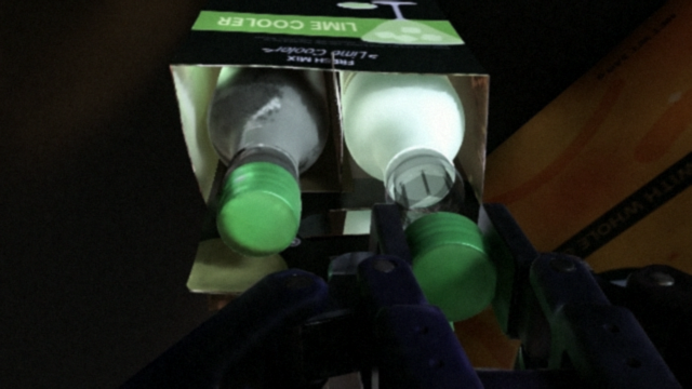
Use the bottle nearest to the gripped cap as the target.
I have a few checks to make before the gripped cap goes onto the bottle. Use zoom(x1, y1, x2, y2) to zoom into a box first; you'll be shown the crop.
zoom(370, 160, 560, 350)
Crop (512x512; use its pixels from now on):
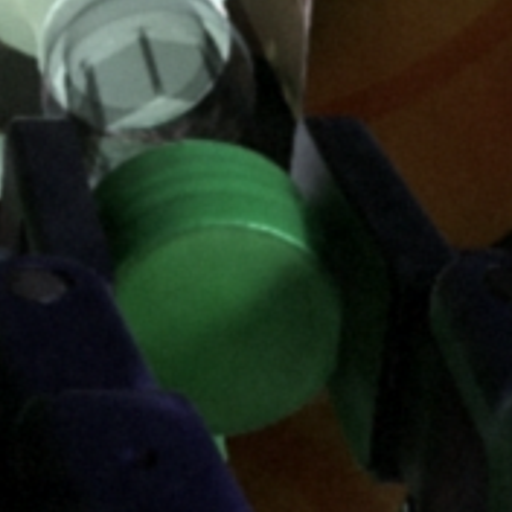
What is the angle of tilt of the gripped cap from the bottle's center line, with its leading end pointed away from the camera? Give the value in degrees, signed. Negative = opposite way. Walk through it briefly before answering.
Leading end at [190, 244]
10 mm back along its center line: [205, 293]
If it were straight, that would be at [209, 305]
The difference has a component of 11.3 px nearer to the camera
At about 7.83 px/mm, that's 11.3 / 7.83 = 1.4 mm
Its tail end leans asin(1.4 / 10) = 8° that way, so its leading end points further from the camera
Final answer: +8
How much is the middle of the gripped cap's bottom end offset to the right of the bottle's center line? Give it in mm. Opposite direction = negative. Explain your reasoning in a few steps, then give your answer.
Leading end at [190, 244], bottle at [170, 165]
Gap along the axis ≈ 15.0 mm
Pushed straight on, it lands at [166, 165]
Its miss has a component of 3.7 px to the left
Scale that way ≈ 8.96 px/mm
Offset = 3.7 / 8.96 = 0.4 mm
Final answer: -0.4
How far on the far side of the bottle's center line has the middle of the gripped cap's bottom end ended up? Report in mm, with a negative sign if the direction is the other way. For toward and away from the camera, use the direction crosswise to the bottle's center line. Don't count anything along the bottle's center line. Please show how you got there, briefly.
Leading end at [190, 244], bottle at [170, 165]
Gap along the axis ≈ 15.0 mm
Pushed straight on, it lands at [166, 165]
Its miss has a component of 1.6 px nearer to the camera
Scale that way ≈ 7.27 px/mm
Offset = 1.6 / 7.27 = 0.2 mm
Final answer: -0.2
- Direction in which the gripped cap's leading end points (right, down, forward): [0.00, -0.40, 0.92]
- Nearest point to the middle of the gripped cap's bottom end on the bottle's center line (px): [195, 245]
